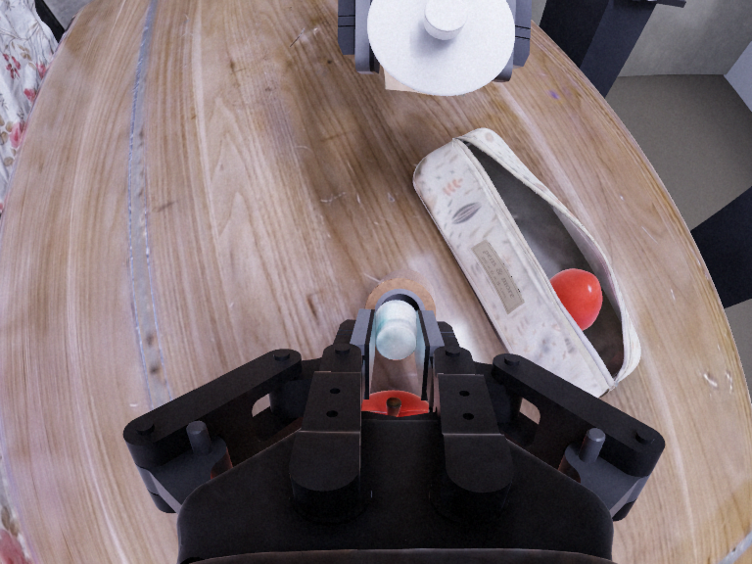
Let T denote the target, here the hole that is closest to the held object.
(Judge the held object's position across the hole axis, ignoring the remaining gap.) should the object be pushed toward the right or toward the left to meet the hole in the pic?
toward the right
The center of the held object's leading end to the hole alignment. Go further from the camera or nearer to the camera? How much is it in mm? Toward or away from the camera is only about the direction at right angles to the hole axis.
further, 1.4 mm
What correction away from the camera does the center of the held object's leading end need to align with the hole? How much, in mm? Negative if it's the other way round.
+1.4
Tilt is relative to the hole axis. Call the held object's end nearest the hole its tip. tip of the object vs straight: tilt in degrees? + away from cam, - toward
-11°
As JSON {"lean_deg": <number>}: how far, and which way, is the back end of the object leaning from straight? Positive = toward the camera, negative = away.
{"lean_deg": -11}
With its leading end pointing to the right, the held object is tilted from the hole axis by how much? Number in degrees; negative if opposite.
-9
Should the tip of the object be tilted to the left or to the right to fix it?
The tip should be tilted to the right.
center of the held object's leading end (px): [396, 319]
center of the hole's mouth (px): [399, 314]
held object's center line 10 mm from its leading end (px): [396, 330]
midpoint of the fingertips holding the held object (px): [395, 337]
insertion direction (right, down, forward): [0.15, -0.17, 0.97]
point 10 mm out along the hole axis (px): [398, 319]
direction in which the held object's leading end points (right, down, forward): [0.04, -0.39, 0.92]
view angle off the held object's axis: 29 degrees
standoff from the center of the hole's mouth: 15.3 mm
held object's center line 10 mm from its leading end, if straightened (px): [393, 325]
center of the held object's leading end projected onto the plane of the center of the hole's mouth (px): [399, 310]
